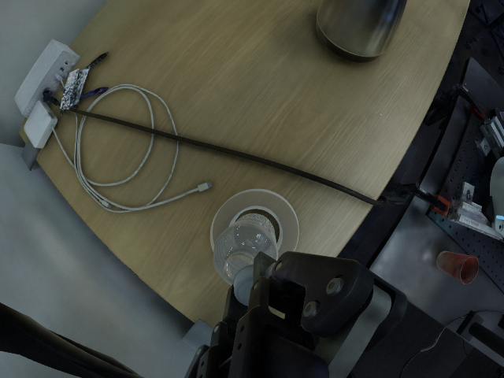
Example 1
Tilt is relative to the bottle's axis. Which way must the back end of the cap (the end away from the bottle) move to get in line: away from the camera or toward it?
Toward it
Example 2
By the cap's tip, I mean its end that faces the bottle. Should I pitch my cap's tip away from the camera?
Yes.
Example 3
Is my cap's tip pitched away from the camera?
No.
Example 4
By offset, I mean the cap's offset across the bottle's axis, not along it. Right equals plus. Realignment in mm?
-13 mm
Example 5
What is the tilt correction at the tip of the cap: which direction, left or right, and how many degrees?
Right, 9°
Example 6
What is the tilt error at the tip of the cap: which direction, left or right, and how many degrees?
Left, 9°
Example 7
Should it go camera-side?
No.
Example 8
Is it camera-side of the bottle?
Yes.
